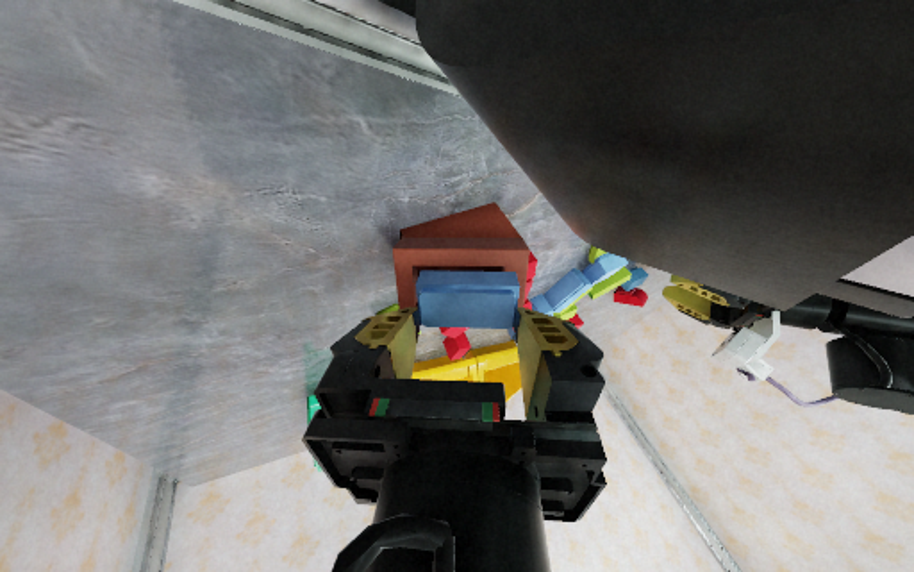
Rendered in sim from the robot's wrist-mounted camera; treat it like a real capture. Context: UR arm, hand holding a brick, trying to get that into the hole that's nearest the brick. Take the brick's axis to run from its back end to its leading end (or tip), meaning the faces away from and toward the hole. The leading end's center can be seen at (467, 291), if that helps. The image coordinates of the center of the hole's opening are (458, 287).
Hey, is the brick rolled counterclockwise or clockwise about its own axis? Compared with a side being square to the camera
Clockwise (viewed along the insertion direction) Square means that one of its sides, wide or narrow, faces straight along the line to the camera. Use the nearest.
counterclockwise

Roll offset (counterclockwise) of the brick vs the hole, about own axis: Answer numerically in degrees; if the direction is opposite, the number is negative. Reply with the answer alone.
0
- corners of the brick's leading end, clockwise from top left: (420, 270), (516, 271), (512, 310), (424, 309)
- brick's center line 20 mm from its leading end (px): (467, 307)
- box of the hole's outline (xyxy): [411, 265, 505, 308]
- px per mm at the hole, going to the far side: 1.3

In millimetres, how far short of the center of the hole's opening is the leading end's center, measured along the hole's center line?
Can't tell exactly at this size: roughly 0 to 18 mm. A closer look would settle it.
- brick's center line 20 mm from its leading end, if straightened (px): (467, 305)
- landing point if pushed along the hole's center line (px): (467, 288)
